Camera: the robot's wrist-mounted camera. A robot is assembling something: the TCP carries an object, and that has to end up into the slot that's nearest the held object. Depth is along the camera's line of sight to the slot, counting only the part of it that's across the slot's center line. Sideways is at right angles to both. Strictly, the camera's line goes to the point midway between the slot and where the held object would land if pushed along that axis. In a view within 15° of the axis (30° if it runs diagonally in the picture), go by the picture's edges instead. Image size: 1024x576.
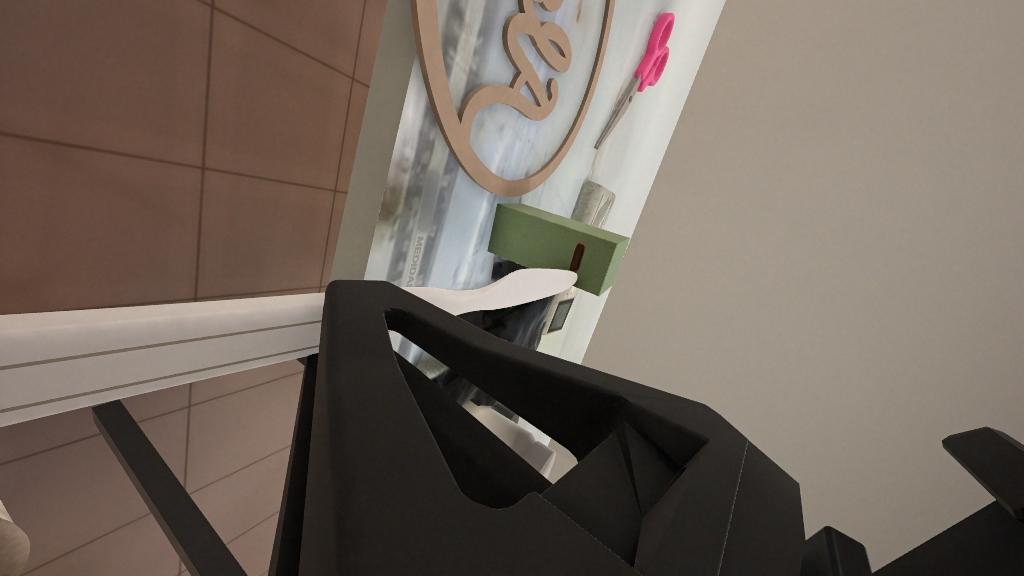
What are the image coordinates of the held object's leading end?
(575, 280)

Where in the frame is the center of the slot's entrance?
(576, 259)

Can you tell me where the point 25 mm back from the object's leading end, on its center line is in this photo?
(555, 283)

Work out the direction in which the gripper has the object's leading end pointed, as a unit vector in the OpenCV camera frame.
[0.55, -0.07, 0.83]

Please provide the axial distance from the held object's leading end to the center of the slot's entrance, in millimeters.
2.9

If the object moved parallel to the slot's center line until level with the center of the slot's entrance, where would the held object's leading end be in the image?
(576, 279)

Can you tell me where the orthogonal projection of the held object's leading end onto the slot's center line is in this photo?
(574, 260)

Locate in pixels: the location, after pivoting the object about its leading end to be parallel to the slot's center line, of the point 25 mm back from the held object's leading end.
(557, 290)

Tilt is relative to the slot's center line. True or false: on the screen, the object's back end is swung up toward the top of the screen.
True

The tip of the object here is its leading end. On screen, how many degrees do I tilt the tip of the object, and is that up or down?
9°, up

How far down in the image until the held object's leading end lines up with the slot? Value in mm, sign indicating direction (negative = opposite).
-10.4

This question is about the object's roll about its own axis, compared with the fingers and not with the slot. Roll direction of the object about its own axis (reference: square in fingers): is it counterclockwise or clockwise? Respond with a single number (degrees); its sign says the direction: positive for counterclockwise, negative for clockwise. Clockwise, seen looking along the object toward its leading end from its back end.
0

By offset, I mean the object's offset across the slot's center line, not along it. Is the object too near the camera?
No

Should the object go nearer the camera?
Yes

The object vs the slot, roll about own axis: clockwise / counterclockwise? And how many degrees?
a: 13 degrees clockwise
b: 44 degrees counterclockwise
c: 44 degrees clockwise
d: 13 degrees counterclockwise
a

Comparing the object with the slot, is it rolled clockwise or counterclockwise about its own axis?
Clockwise
